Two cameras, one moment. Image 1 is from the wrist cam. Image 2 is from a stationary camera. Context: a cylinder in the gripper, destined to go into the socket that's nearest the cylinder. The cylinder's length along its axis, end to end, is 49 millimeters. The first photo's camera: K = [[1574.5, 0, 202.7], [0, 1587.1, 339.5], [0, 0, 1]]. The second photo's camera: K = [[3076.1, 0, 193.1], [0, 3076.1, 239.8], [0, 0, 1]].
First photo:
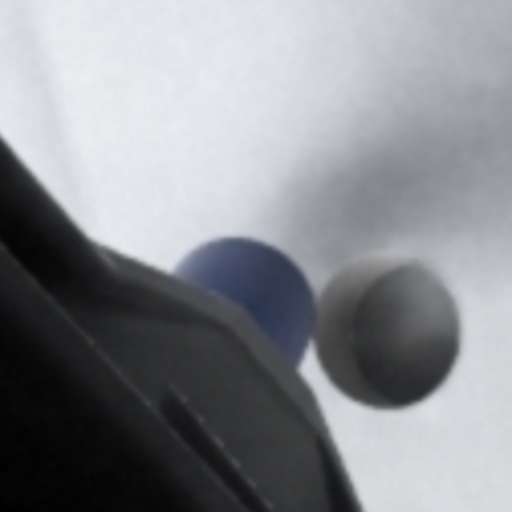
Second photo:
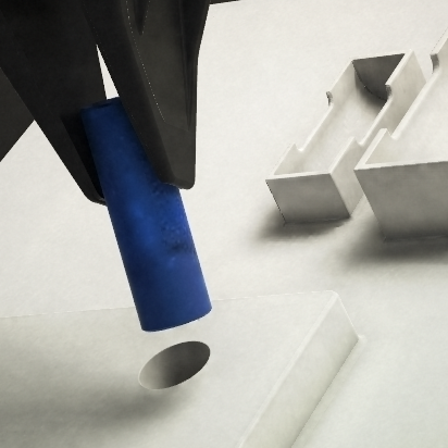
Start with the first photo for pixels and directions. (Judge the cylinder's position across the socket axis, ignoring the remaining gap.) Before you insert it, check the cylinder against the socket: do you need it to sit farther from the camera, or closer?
Closer
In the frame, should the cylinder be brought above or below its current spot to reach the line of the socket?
Below
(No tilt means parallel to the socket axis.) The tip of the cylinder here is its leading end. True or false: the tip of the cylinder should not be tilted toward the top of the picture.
True
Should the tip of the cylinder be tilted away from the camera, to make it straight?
No
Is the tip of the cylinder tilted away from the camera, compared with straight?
Yes
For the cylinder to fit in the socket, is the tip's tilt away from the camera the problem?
Yes
